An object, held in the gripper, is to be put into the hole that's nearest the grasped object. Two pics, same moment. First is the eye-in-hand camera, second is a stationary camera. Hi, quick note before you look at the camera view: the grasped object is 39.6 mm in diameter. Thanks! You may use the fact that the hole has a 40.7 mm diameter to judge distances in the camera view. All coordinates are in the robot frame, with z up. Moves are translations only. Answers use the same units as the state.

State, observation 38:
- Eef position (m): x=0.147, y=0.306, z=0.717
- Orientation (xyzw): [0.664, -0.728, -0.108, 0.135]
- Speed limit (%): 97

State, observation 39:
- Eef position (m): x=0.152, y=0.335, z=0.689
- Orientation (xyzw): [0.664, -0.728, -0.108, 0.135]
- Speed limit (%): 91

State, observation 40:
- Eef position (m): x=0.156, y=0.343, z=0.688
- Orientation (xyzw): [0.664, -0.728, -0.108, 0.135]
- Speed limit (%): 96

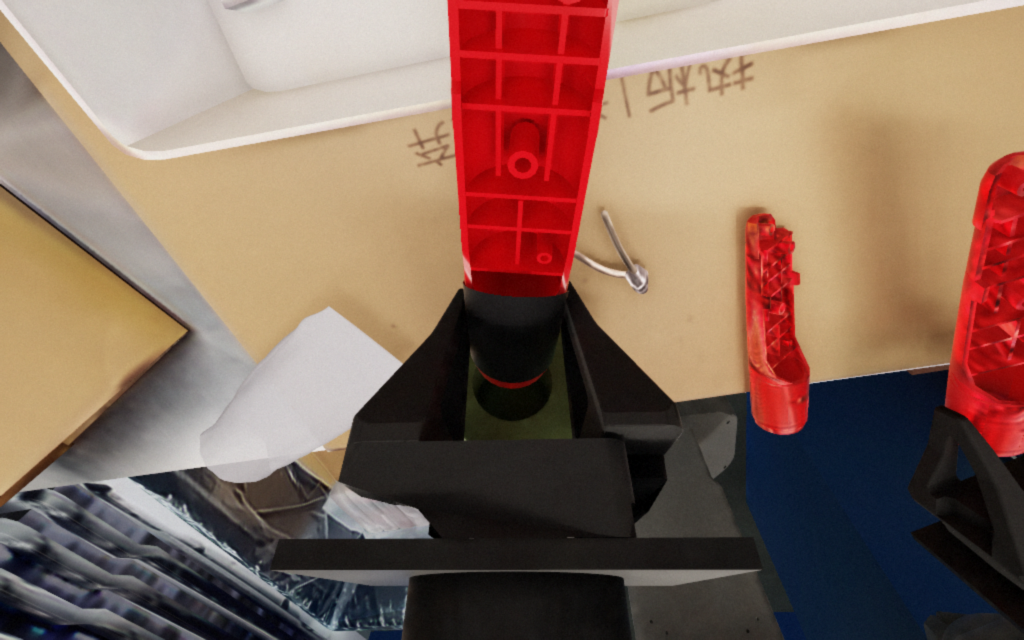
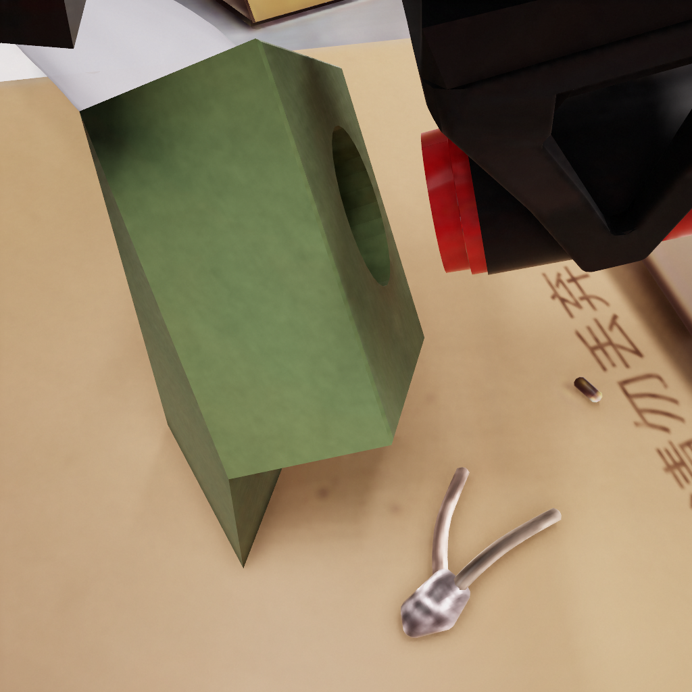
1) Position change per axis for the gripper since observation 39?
x=0.004, y=0.008, z=-0.001
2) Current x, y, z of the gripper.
x=0.156, y=0.343, z=0.688
